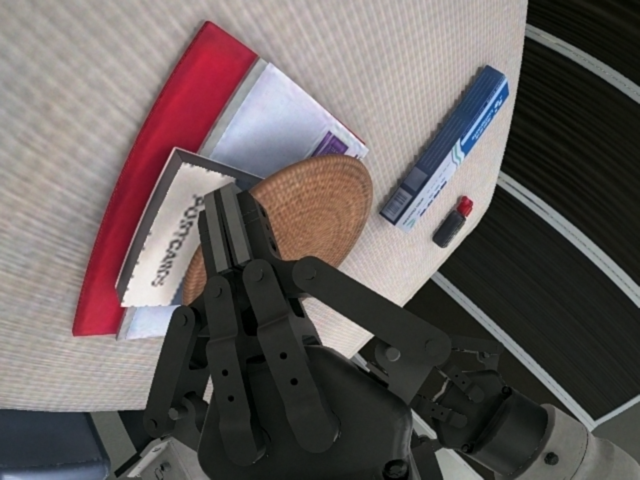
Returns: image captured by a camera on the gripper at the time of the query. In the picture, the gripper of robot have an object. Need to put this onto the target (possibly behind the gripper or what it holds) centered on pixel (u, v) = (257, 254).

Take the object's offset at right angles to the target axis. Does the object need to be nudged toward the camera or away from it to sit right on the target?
Toward it
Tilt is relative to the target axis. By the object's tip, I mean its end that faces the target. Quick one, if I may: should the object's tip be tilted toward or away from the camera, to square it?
Away
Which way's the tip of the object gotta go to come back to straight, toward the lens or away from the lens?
Away
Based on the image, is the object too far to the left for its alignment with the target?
No
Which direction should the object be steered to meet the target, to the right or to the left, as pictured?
It should be steered to the left.
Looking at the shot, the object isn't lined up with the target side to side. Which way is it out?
Right
